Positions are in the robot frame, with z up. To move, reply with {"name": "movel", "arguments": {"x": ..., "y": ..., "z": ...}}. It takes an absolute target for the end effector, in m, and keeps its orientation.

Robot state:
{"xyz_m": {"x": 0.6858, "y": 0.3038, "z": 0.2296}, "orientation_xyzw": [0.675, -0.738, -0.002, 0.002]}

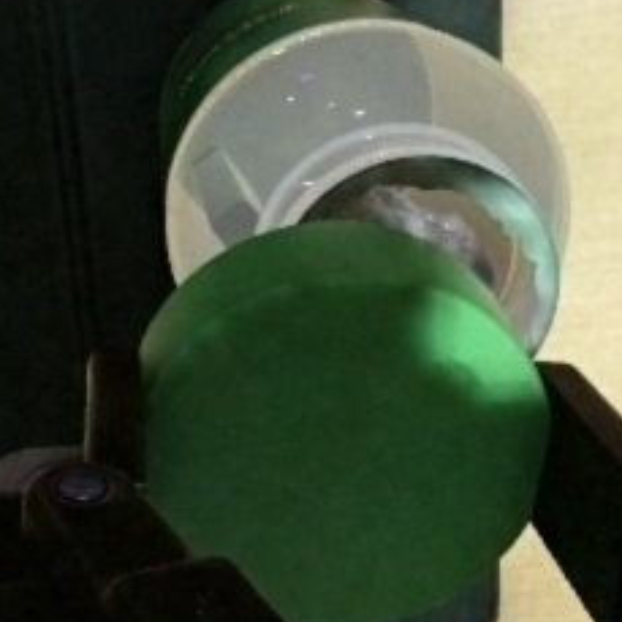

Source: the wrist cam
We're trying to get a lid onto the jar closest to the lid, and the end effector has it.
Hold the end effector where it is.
{"name": "movel", "arguments": {"x": 0.6858, "y": 0.3038, "z": 0.2296}}
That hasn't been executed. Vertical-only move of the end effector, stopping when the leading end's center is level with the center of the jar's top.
{"name": "movel", "arguments": {"x": 0.6858, "y": 0.3038, "z": 0.2131}}
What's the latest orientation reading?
[0.675, -0.738, -0.002, 0.002]
